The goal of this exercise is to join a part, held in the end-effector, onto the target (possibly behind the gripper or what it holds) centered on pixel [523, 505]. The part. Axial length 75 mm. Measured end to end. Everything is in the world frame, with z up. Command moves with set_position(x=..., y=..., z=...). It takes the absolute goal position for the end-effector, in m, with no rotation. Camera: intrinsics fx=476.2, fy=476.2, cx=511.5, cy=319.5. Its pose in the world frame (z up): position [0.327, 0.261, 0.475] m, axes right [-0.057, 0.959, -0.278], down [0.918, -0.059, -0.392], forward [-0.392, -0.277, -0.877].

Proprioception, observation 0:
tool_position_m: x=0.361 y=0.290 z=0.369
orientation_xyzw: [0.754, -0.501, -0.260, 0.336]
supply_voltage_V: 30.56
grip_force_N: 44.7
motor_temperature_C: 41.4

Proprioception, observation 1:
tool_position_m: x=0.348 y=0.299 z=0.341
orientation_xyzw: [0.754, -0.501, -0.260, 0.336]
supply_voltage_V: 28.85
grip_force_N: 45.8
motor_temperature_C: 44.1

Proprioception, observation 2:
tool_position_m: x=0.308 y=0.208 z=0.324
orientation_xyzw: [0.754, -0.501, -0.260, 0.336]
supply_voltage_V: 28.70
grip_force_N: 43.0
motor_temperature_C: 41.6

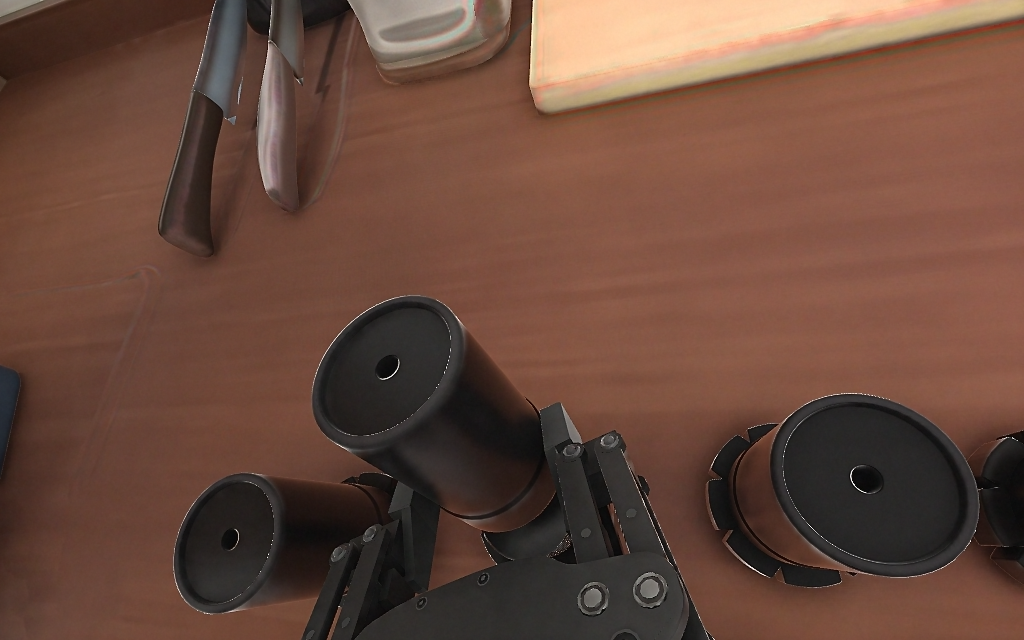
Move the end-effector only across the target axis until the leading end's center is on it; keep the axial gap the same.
set_position(x=0.320, y=0.213, z=0.324)
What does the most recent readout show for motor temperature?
41.6 C
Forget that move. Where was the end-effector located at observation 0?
x=0.361 y=0.290 z=0.369
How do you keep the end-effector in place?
set_position(x=0.308, y=0.208, z=0.324)
